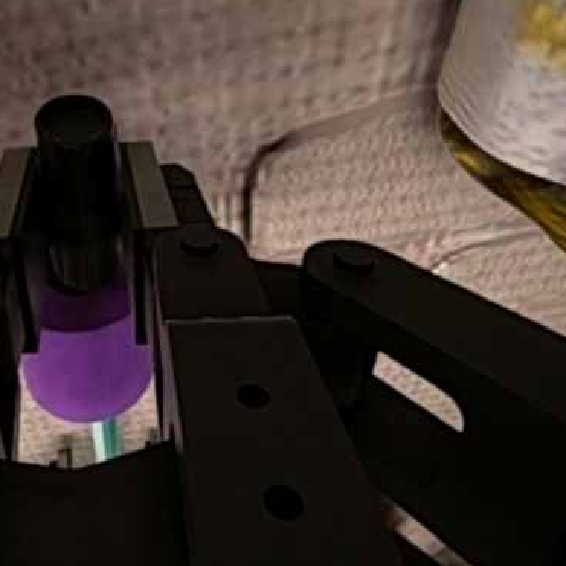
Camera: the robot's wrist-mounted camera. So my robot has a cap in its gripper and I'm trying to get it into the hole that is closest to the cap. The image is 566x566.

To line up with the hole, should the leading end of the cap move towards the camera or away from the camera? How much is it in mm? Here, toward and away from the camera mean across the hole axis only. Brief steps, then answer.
Leading end at (88, 262), hole at (77, 268)
Gap along the axis ≈ 1.5 mm
Pushed straight in, it lands at (88, 267)
Its miss has a component of 0.5 px away from the camera
Scale that way ≈ 3.09 px/mm
Offset = 0.5 / 3.09 = 0.2 mm
So: Towards, 0.2 mm
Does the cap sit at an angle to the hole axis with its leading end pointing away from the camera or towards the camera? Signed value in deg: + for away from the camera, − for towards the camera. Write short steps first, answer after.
If it were straight, the cap would be seen about 43° from end-on
It's seen about 34° from end-on
Its tail end leans 43 - 34 = 9° towards the camera, so its leading end points away from the camera
So: 9
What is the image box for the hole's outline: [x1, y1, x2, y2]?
[42, 244, 112, 295]
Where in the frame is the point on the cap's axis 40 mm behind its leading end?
(74, 134)
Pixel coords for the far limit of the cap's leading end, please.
(84, 236)
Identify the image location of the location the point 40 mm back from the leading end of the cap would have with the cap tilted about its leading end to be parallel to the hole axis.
(72, 113)
